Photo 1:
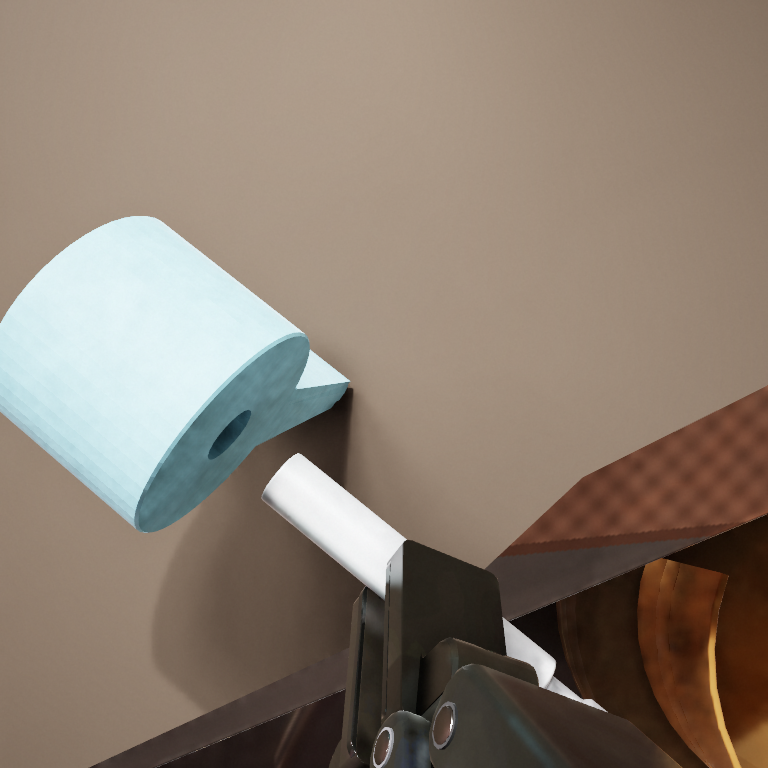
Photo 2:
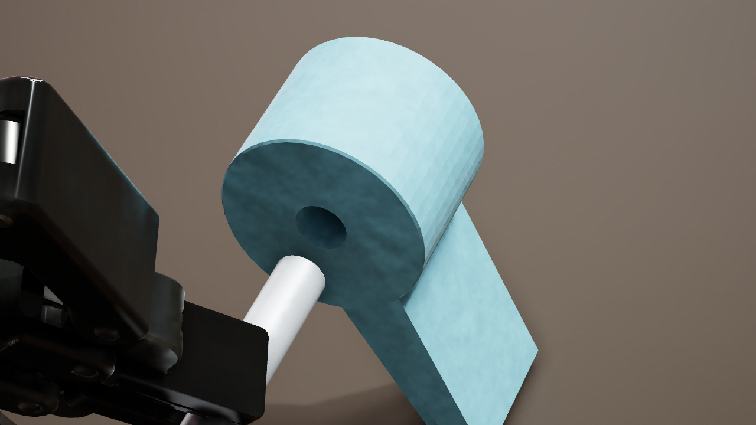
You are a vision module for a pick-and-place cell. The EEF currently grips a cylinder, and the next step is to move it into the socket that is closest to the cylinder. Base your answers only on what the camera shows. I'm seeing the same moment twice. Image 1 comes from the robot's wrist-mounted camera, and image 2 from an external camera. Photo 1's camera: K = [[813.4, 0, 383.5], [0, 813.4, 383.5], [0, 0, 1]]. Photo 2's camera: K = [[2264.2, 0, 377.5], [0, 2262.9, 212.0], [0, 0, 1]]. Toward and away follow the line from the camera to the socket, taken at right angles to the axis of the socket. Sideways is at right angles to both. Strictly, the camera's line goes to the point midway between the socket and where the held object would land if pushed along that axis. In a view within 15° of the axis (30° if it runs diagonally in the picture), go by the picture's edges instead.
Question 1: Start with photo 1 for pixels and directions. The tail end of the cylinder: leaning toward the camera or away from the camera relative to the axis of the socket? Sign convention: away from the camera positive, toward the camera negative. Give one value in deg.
0

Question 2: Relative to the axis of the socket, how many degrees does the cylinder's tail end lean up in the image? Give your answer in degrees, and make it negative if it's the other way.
0

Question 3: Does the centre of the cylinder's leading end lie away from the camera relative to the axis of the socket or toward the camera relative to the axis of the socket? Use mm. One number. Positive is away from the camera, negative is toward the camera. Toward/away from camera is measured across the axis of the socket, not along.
3

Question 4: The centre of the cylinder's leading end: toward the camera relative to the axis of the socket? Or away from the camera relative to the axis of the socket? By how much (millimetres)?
3 mm away
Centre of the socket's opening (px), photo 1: [229, 434]
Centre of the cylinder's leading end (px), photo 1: [280, 475]
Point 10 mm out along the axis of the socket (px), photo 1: [267, 465]
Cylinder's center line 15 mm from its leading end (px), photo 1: [336, 521]
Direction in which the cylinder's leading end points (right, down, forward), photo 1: [-0.78, -0.61, 0.14]
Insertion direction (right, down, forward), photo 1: [-0.78, -0.61, 0.14]
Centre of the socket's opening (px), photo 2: [320, 227]
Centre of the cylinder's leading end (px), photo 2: [301, 274]
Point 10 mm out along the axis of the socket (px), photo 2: [303, 255]
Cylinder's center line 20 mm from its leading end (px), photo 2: [266, 333]
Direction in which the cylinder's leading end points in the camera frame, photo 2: [0.37, -0.65, 0.67]
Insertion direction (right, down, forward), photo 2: [0.37, -0.64, 0.67]
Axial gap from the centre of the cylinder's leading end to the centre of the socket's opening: 13 mm
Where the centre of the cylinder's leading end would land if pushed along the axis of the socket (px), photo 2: [323, 238]
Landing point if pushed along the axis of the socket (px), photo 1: [233, 437]

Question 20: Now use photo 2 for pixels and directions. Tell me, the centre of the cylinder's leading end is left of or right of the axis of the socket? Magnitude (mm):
2 mm right

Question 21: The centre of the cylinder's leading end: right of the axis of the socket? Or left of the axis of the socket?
Right
